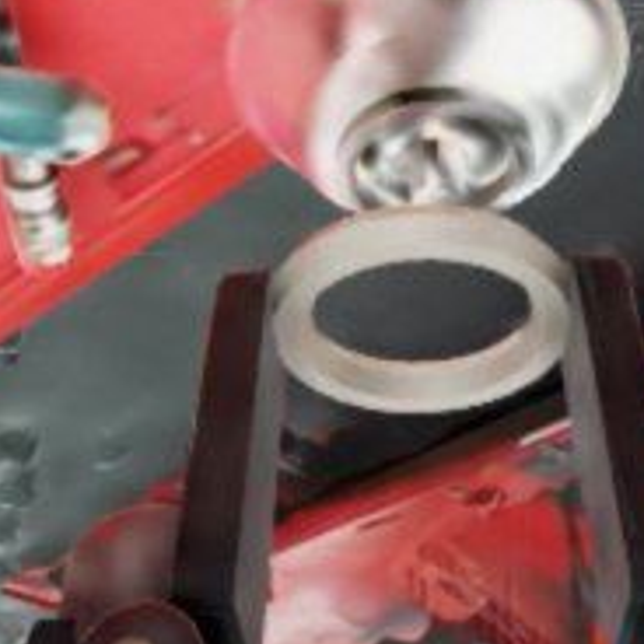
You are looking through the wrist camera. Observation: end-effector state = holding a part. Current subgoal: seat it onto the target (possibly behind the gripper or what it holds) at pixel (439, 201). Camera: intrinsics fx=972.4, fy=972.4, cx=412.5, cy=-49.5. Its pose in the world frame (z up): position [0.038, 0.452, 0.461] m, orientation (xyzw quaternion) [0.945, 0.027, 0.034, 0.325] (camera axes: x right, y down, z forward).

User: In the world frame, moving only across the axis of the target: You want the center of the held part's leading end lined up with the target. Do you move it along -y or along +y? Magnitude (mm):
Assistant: +y, 1 mm
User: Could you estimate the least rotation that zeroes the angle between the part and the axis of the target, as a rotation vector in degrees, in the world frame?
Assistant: [1, 1, 0]
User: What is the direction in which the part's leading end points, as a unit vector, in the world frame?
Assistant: [0.02, -0.02, -1.00]
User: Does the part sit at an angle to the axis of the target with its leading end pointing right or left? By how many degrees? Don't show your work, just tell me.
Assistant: right, 1°
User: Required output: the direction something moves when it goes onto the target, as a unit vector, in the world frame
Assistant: [0.00, 0.00, -1.00]
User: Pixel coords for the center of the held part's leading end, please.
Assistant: (421, 296)
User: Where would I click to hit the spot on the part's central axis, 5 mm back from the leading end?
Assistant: (422, 331)
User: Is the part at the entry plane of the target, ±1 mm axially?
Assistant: no
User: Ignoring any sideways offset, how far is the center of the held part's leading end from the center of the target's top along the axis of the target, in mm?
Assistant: 15 mm
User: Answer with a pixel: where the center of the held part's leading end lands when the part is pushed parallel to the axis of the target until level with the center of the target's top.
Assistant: (415, 206)
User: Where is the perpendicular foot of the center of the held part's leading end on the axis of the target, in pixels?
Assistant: (446, 292)
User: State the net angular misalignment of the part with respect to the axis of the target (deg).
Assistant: 2°
